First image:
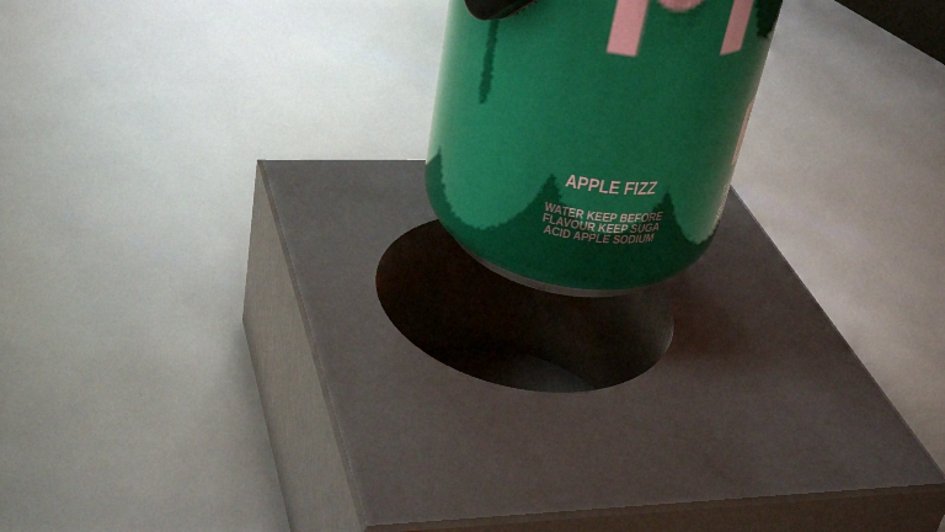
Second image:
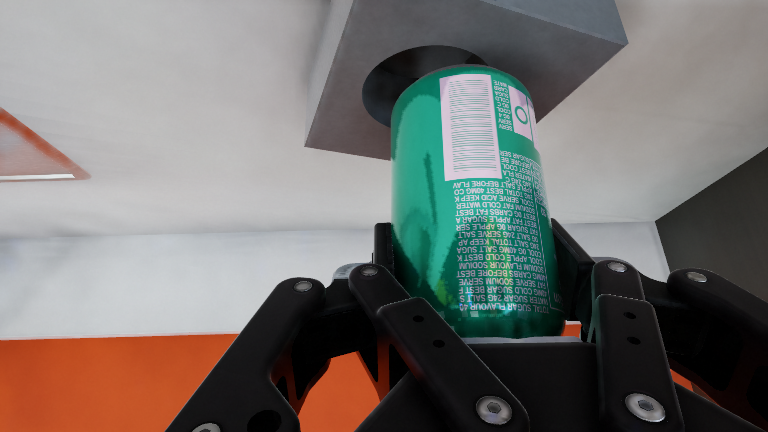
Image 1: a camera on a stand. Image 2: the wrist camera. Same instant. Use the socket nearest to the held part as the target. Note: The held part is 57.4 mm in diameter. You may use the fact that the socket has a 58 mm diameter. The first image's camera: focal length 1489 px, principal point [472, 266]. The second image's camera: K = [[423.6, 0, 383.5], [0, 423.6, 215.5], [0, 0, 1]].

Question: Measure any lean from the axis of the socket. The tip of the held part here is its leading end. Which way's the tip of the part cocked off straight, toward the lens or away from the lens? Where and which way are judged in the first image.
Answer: Away

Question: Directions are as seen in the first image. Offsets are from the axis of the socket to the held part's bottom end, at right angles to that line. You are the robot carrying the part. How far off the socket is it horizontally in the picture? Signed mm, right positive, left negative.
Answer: +4.3 mm

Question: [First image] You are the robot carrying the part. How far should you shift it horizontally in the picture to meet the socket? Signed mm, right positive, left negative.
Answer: -4.3 mm

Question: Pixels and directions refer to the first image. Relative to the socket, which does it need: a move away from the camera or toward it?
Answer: toward

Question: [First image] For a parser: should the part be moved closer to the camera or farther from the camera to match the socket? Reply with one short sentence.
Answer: It should be moved closer to the camera.

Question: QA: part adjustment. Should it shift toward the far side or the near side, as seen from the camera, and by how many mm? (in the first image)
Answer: Near side, 12.9 mm
